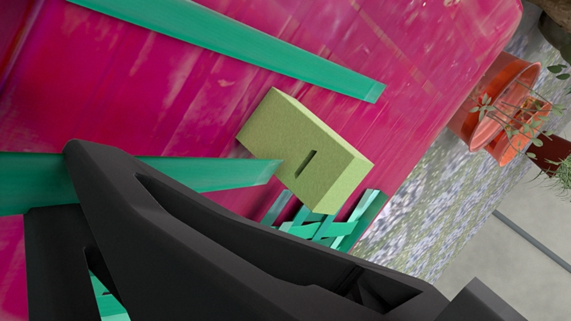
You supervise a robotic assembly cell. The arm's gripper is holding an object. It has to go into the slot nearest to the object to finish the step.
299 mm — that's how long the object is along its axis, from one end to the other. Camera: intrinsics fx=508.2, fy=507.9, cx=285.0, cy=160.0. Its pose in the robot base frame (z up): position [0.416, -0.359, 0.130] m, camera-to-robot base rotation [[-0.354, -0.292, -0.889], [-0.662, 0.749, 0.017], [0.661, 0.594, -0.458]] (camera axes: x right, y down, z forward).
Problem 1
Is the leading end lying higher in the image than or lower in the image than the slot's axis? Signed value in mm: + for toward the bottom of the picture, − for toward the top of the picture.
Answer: +7.6
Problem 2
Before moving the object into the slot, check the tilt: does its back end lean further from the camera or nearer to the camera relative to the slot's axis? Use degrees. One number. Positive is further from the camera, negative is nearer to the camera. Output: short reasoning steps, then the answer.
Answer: If it were straight, the object would be seen about 30° from end-on
It's seen about 17° from end-on
Its back end leans 30 - 17 = 13° nearer to the camera, so its leading end points further from the camera
Final answer: -13
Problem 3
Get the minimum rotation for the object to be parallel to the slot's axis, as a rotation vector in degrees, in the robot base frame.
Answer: [-3, 14, 1]
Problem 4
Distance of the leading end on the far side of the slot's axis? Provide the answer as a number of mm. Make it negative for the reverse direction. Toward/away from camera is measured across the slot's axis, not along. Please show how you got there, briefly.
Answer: Leading end at (275, 171), slot at (304, 163)
Gap along the axis ≈ 2.6 mm
Pushed straight in, it lands at (277, 172)
Its miss has a component of 23.4 px further from the camera
Scale that way ≈ 1.79 px/mm
Offset = 23.4 / 1.79 = 13.1 mm
Final answer: +13.1
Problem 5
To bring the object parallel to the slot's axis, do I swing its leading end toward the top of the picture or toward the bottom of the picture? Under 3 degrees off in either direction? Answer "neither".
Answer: Down
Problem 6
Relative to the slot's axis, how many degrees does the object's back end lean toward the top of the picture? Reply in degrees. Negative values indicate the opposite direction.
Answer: -4
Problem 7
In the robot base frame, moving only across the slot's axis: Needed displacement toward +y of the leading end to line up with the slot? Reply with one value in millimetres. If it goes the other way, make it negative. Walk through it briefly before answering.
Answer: Move toward the bottom of the picture ≈ -7.6 mm, along [-0.18, 0.90, 0.40]
Move further from the camera ≈ -13.1 mm, along [-0.08, 0.39, -0.92]
y: -7.6 × 0.9 + -13.1 × 0.39 = -11.9 mm
Final answer: -11.9
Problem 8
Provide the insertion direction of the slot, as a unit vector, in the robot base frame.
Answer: [-0.98, -0.19, 0.00]
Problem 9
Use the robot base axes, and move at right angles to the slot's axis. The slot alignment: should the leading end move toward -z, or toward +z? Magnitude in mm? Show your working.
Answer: Move toward the bottom of the picture ≈ -7.6 mm, along [-0.18, 0.90, 0.40]
Move further from the camera ≈ -13.1 mm, along [-0.08, 0.39, -0.92]
z: -7.6 × 0.4 + -13.1 × -0.92 = 9.0 mm
Final answer: 9.0 mm +z
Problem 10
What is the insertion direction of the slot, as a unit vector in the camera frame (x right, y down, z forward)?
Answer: [0.47, 0.14, 0.87]
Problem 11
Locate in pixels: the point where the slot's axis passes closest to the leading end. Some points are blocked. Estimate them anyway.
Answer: (302, 162)
